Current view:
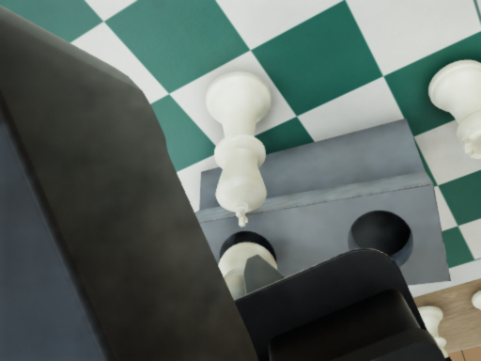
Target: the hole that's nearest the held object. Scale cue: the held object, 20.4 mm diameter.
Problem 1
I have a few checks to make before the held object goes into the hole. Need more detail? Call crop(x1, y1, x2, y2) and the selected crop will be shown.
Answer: crop(150, 180, 300, 330)
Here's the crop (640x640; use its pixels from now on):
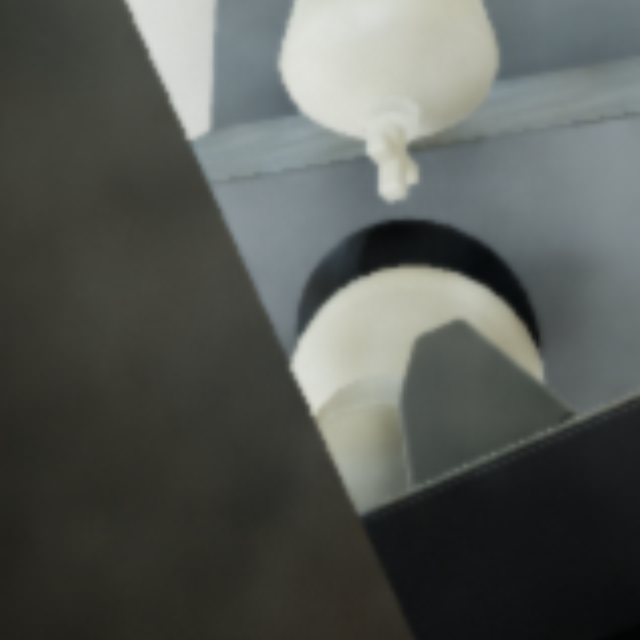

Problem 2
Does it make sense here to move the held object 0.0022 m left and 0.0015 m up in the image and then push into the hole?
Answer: Not yet. Tilt the held object's tail end 8 degrees left and 3 degrees down in the image, pivoting on its leading end. Then make that move, and push it straight in.
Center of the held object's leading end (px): (419, 387)
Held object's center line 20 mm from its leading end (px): (388, 459)
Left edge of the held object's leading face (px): (294, 381)
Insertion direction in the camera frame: [0.26, -0.13, 0.95]
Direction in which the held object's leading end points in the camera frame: [0.12, -0.09, 0.99]
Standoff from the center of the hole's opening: 0.0076 m
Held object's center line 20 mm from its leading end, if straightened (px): (349, 469)
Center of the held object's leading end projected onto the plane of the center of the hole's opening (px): (441, 360)
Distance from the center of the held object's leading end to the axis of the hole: 0.0027 m
